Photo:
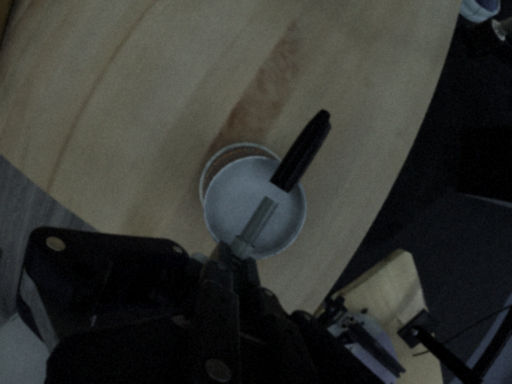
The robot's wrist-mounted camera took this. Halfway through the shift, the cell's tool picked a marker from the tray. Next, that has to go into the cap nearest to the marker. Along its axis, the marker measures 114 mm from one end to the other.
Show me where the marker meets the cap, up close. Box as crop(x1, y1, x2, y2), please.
crop(210, 160, 310, 260)
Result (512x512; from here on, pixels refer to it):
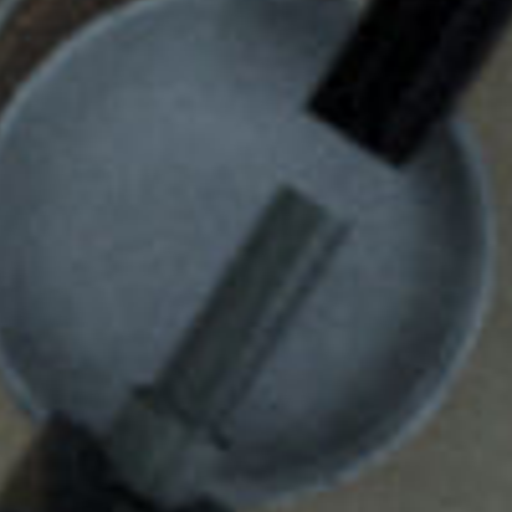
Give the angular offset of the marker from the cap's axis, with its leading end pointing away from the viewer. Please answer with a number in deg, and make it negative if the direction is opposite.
5
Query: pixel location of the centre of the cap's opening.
(351, 141)
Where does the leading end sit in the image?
(317, 205)
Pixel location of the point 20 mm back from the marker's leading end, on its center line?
(215, 363)
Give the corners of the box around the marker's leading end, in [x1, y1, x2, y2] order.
[281, 182, 352, 228]
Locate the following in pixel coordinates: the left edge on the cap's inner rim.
(310, 114)
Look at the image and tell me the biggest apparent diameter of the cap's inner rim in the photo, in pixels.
97
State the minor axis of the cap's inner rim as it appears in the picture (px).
2
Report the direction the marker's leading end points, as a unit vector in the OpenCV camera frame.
[0.54, -0.84, 0.02]
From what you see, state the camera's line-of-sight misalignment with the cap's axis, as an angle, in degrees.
90
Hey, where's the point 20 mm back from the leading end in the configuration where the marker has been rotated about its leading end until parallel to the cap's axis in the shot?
(216, 361)
